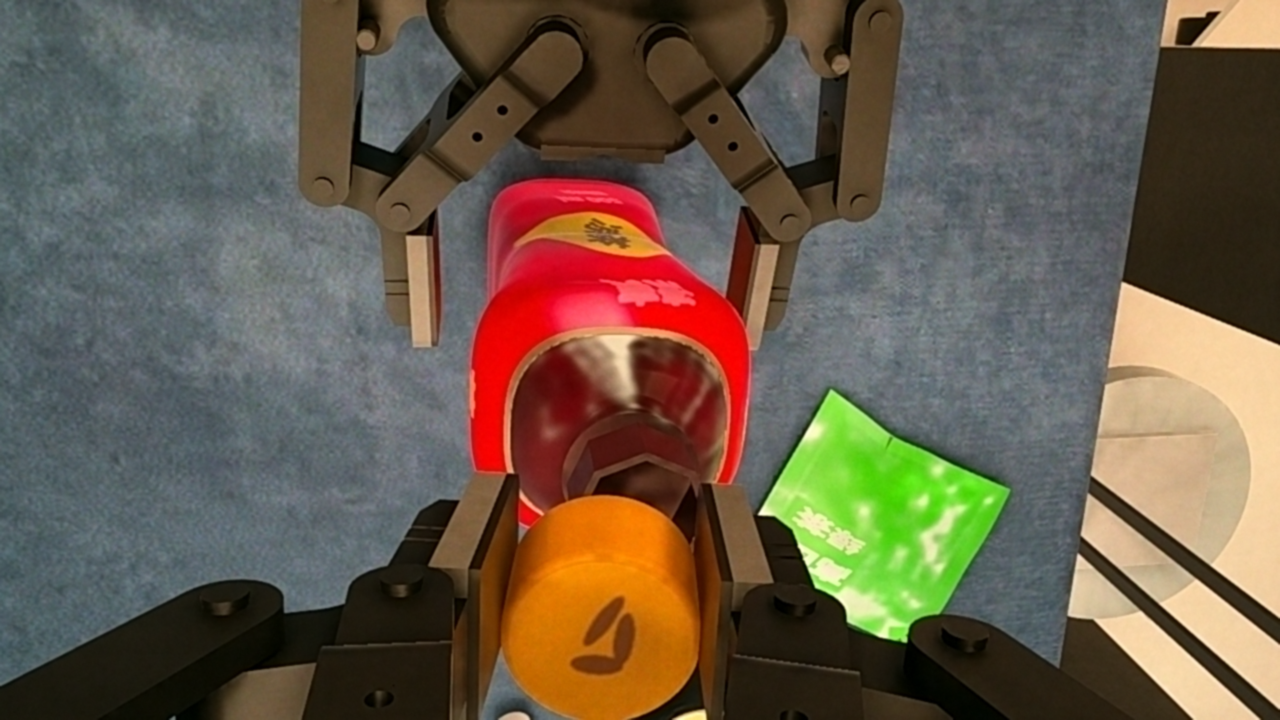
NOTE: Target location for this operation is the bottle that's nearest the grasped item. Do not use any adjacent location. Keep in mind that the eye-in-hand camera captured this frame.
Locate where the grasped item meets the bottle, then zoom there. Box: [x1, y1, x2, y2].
[360, 280, 800, 720]
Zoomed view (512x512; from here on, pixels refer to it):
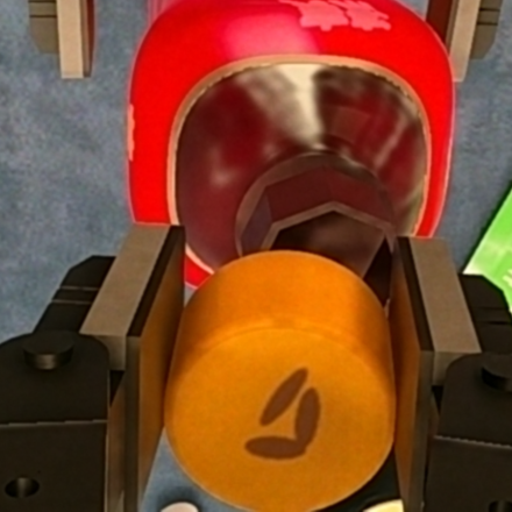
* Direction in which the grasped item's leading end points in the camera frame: [-0.01, -0.34, 0.94]
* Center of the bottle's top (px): (328,277)

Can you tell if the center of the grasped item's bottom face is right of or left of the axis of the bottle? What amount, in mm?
8.5 mm left

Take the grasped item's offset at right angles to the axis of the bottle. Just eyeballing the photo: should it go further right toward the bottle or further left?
It should go further right.
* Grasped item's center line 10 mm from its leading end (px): (282,386)
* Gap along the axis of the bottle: 12.9 mm

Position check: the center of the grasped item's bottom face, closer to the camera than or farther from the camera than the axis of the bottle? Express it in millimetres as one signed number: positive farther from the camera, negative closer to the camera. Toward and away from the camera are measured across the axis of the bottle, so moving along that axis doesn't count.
2.0

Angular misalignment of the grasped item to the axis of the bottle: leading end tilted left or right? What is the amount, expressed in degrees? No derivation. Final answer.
7° right
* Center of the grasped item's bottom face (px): (284,345)
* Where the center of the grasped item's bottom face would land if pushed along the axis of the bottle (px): (276,301)
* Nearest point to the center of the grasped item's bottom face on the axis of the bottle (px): (340,319)
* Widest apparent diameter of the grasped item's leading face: 215 px
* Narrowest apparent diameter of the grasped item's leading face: 186 px
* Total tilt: 7°
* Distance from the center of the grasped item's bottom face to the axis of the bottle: 8.8 mm
